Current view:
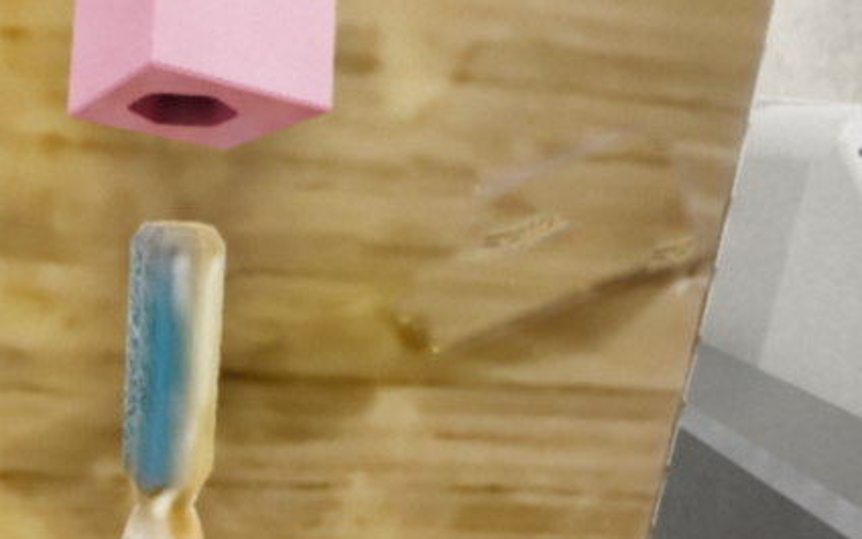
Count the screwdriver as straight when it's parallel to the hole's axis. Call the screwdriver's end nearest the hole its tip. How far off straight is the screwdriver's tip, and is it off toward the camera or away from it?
15°, toward the camera
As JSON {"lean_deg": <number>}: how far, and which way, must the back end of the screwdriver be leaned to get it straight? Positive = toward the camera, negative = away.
{"lean_deg": 15}
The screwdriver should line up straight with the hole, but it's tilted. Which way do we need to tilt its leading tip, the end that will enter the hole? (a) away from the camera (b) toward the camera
a
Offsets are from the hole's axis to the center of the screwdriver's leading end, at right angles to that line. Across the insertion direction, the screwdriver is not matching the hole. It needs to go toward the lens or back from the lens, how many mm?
Toward the lens, 4 mm.
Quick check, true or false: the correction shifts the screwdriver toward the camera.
True
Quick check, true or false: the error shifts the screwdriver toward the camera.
False
